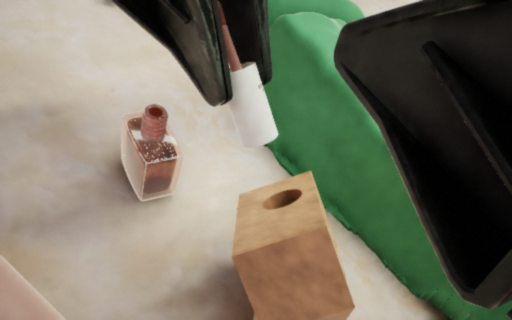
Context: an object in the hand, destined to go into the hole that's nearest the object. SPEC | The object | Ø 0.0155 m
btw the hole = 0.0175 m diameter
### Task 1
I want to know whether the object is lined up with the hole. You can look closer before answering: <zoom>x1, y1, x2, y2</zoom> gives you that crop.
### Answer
<zoom>140, 0, 380, 240</zoom>
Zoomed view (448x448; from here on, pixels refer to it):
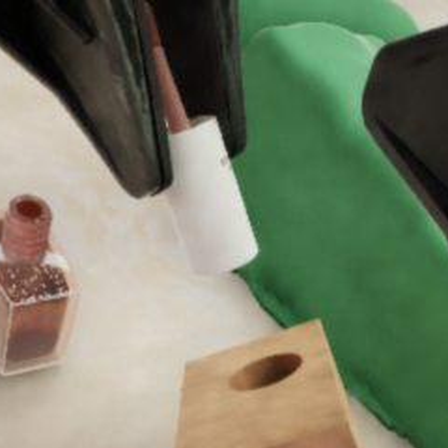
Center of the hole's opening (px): [264, 371]
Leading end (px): [225, 263]
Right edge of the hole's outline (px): [302, 358]
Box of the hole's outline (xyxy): [227, 353, 302, 391]
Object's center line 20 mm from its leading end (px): [196, 177]
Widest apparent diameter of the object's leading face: 71 px
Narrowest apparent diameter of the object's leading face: 20 px
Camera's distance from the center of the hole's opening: 22.0 cm
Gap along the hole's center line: 25 mm
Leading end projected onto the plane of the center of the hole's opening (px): [262, 364]
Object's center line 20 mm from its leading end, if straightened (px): [193, 177]
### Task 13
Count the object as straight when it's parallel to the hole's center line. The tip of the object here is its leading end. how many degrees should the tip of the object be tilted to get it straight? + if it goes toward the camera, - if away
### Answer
+2.7°
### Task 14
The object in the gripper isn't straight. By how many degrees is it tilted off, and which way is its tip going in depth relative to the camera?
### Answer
2.7°, tip away from the camera
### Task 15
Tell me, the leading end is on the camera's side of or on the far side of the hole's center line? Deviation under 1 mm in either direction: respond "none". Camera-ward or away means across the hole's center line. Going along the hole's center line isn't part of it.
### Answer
Far side
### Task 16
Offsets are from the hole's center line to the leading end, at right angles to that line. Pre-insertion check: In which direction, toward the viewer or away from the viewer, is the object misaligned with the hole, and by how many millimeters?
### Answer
Away from the viewer, 5 mm
